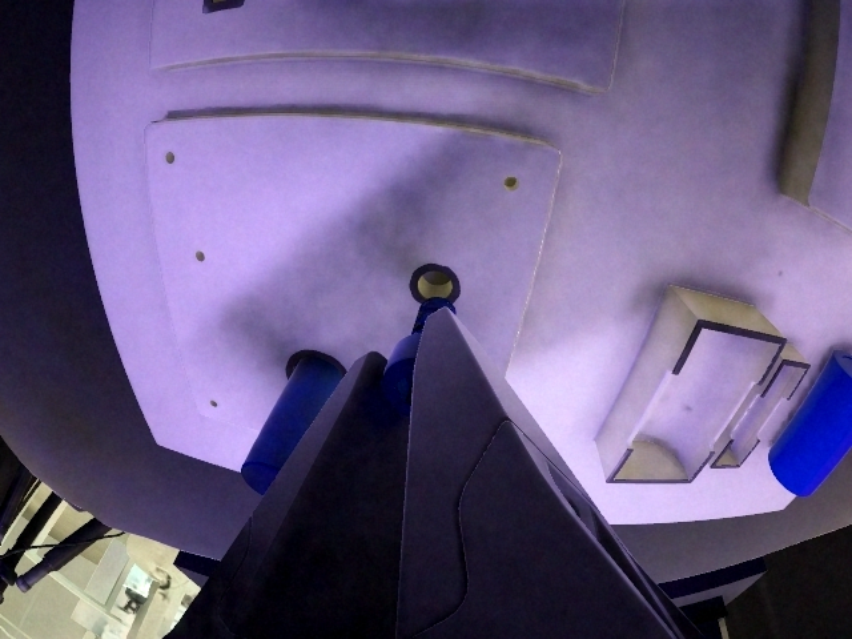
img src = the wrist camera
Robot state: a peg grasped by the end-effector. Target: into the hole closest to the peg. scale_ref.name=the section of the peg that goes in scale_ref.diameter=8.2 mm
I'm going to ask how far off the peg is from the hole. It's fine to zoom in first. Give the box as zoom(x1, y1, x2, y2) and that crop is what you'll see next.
zoom(360, 210, 500, 350)
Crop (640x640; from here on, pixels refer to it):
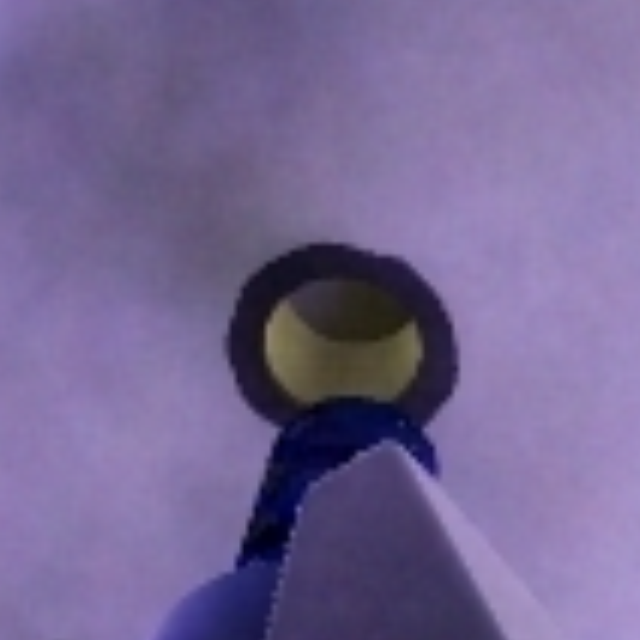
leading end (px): x=354, y=469
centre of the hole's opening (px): x=341, y=350
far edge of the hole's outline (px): x=331, y=420
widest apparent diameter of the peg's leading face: 168 px
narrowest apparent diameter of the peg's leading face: 150 px
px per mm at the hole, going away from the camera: 16.2
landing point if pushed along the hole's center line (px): x=371, y=347
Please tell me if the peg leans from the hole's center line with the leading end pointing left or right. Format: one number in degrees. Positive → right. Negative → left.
2
